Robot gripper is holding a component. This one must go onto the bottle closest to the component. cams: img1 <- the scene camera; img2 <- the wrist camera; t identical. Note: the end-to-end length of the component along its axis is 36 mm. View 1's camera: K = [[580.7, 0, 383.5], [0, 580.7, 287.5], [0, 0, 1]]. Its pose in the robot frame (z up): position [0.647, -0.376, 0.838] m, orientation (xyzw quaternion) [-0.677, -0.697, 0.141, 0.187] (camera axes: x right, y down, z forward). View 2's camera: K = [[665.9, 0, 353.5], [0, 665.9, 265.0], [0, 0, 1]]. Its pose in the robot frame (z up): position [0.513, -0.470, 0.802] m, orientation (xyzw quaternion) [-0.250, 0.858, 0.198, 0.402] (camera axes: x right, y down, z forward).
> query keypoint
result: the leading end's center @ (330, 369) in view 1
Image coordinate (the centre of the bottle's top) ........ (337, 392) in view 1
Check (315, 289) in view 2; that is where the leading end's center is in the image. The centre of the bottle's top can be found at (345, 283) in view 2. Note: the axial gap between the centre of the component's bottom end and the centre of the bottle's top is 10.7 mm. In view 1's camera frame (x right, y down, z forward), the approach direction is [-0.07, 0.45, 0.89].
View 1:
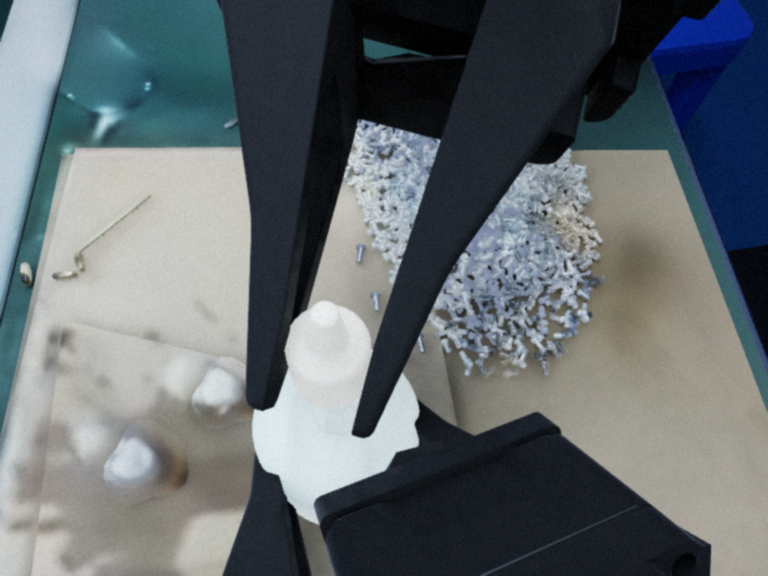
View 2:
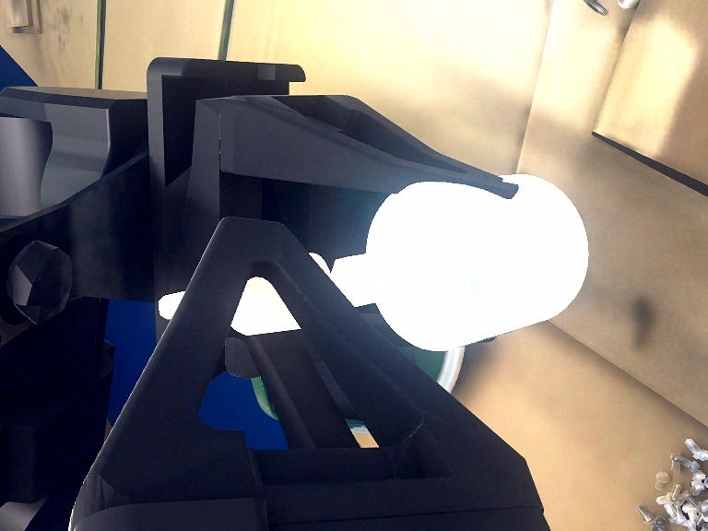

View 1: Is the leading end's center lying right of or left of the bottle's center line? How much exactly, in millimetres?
Left, 1 mm
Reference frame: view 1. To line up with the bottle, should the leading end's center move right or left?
Right
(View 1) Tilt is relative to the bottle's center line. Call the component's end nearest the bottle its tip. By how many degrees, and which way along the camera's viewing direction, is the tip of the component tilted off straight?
6° away from the camera
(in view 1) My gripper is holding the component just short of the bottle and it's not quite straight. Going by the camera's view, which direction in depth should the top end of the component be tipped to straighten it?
Away from the camera
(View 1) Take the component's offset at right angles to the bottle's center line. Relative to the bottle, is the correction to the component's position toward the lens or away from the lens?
Toward the lens
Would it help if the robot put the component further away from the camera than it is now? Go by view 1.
No
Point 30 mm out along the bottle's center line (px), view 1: (337, 345)
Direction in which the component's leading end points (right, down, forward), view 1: [-0.08, 0.36, 0.93]
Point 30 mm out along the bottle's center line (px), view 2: (235, 304)
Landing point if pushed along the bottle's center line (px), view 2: (351, 282)
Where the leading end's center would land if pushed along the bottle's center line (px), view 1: (331, 384)
